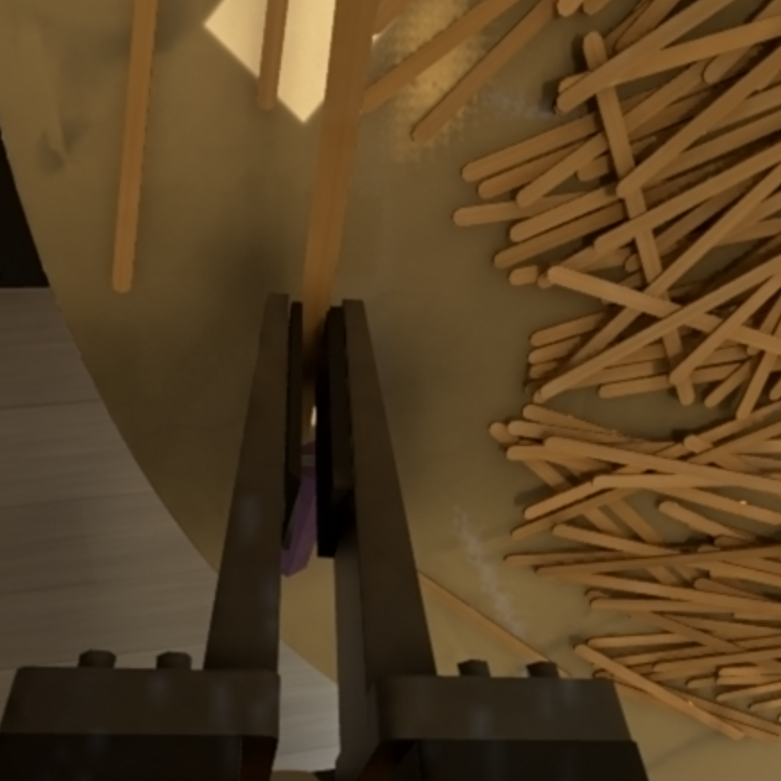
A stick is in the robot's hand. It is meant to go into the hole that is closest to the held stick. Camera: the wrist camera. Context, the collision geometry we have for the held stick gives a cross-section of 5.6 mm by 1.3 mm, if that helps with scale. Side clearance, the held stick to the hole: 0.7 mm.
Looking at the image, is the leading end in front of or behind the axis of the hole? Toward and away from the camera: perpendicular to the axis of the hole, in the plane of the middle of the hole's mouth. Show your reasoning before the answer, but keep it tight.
Leading end at (297, 436), hole at (316, 460)
Gap along the axis ≈ 11.0 mm
Pushed straight in, it lands at (290, 463)
Its miss has a component of 9.5 px toward the viewer
Scale that way ≈ 3.3 px/mm
Offset = 9.5 / 3.3 = 2.9 mm
Final answer: In front

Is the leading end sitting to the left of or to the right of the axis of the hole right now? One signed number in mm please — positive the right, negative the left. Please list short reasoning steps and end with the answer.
Leading end at (297, 436), hole at (316, 460)
Gap along the axis ≈ 11.0 mm
Pushed straight in, it lands at (290, 463)
Its miss has a component of 24.6 px to the left
Scale that way ≈ 4.05 px/mm
Offset = 24.6 / 4.05 = 6.1 mm
Final answer: -6.1

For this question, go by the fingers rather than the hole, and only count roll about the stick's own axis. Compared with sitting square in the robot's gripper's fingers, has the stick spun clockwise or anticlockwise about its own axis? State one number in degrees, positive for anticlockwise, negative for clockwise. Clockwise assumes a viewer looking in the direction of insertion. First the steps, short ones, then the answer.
Across its leading end, its midline runs from (288, 434) to (306, 438)
Square in the fingers, that would run from (287, 435) to (307, 436)
So it's rolled about 12° clockwise
Final answer: -12

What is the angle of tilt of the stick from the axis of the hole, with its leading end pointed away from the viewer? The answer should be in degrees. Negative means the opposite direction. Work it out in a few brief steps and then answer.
Leading end at (297, 436)
50 mm back along its center line: (321, 264)
If it were straight, that would be at (341, 266)
The difference has a component of 2.9 px toward the viewer
At about 3.32 px/mm, that's 2.9 / 3.32 = 0.9 mm
Its rear end leans asin(0.9 / 50) = 1° that way, so its leading end points away from the viewer
Final answer: 1

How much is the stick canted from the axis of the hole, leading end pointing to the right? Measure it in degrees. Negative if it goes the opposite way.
4

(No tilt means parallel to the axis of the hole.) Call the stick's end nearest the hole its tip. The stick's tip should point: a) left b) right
a

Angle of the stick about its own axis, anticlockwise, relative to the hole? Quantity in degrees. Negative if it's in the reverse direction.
-15

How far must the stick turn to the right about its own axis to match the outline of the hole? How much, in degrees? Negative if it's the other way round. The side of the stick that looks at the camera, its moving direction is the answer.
15

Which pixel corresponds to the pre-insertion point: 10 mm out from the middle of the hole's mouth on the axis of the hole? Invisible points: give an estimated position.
(324, 436)

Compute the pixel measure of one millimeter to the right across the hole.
4.0

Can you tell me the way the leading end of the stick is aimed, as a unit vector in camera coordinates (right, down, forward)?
[-0.12, 0.70, 0.70]
